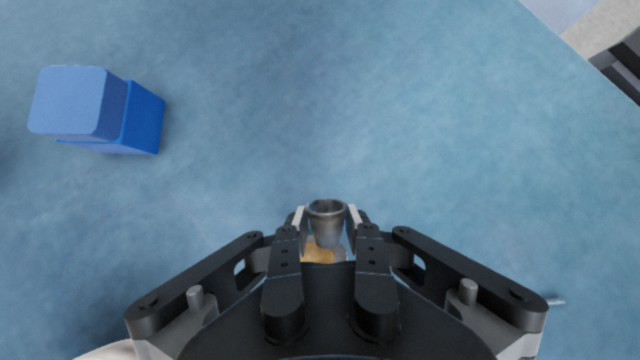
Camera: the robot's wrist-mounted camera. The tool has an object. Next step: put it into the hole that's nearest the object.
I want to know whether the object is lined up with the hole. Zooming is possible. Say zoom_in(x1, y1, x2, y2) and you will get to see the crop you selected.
zoom_in(260, 190, 360, 290)
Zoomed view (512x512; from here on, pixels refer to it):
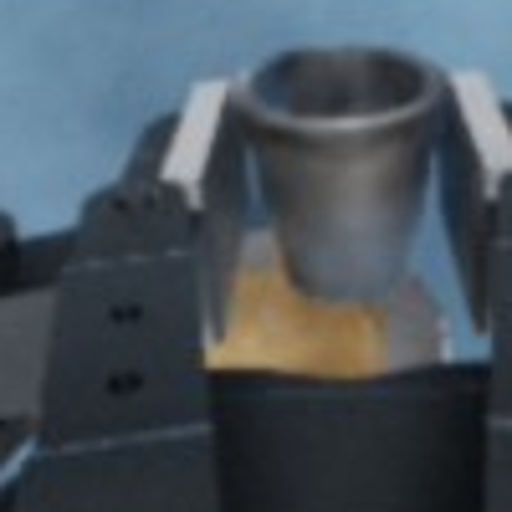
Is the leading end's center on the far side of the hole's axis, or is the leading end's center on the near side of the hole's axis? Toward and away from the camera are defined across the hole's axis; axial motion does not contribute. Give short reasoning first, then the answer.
Leading end at [346, 268], hole at [275, 337]
Gap along the axis ≈ 2.5 mm
Pushed straight in, it lands at [347, 281]
Its miss has a component of 49.9 px to the far side
Scale that way ≈ 4.81 px/mm
Offset = 49.9 / 4.81 = 10.4 mm
Final answer: far side
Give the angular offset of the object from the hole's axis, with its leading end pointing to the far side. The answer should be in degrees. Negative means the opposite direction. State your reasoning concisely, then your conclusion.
If it were straight, the object would be seen about 49° from end-on
It's seen about 57° from end-on
Its rear end leans 57 - 49 = 8° to the far side, so its leading end points to the near side
Final answer: -8
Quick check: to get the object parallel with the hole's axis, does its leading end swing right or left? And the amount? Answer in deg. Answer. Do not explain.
right, 1°
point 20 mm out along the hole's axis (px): [264, 226]
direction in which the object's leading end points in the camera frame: [0.05, 0.96, 0.27]
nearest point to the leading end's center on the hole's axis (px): [273, 324]
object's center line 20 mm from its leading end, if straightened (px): [340, 159]
